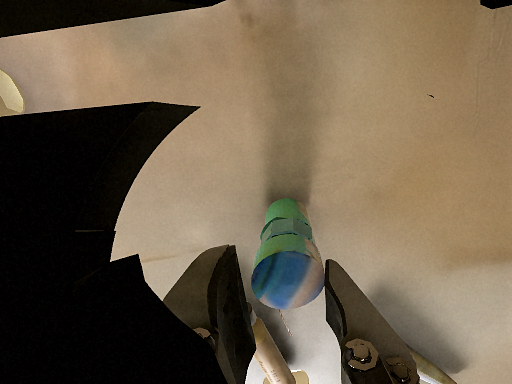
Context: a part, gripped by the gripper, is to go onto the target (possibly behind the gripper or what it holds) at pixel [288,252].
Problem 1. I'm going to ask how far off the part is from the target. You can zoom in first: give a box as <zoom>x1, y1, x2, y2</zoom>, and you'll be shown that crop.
<zoom>210, 160, 340, 290</zoom>
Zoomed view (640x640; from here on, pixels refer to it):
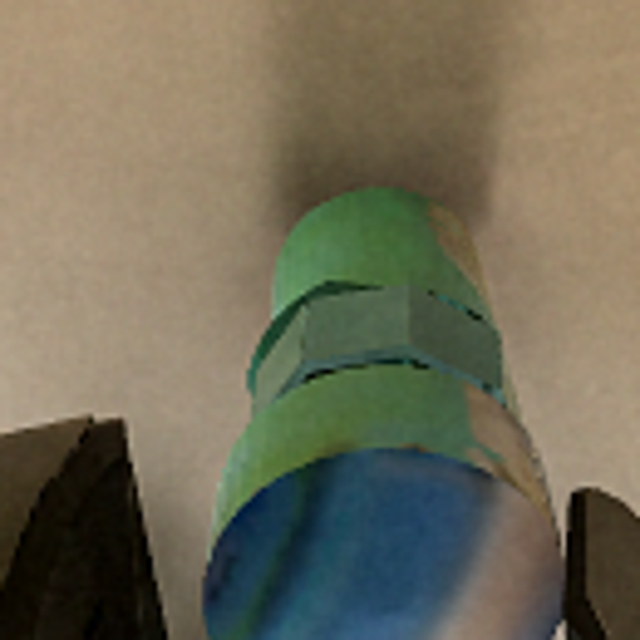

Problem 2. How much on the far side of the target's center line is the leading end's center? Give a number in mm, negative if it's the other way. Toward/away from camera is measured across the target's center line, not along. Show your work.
Leading end at (378, 509), target at (385, 456)
Gap along the axis ≈ 12.4 mm
Pushed straight on, it lands at (381, 422)
Its miss has a component of 34.1 px to the near side
Scale that way ≈ 7.68 px/mm
Offset = 34.1 / 7.68 = 4.4 mm
=> -4.4

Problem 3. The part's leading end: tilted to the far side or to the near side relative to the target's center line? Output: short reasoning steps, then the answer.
Leading end at (378, 509)
10 mm back along its center line: (376, 581)
If it were straight, that would be at (376, 589)
The difference has a component of 8.1 px to the near side
At about 8.3 px/mm, that's 8.1 / 8.3 = 1.0 mm
Its rear end leans asin(1.0 / 10) = 6° that way, so its leading end points to the far side
=> Far side

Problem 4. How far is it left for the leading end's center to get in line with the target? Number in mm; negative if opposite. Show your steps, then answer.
Leading end at (378, 509), target at (385, 456)
Gap along the axis ≈ 12.4 mm
Pushed straight on, it lands at (381, 422)
Its miss has a component of 5.6 px left
Scale that way ≈ 10.02 px/mm
Offset = 5.6 / 10.02 = 0.6 mm
=> -0.6
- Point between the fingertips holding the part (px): (375, 514)
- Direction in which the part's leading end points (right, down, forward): [0.11, -0.42, 0.90]
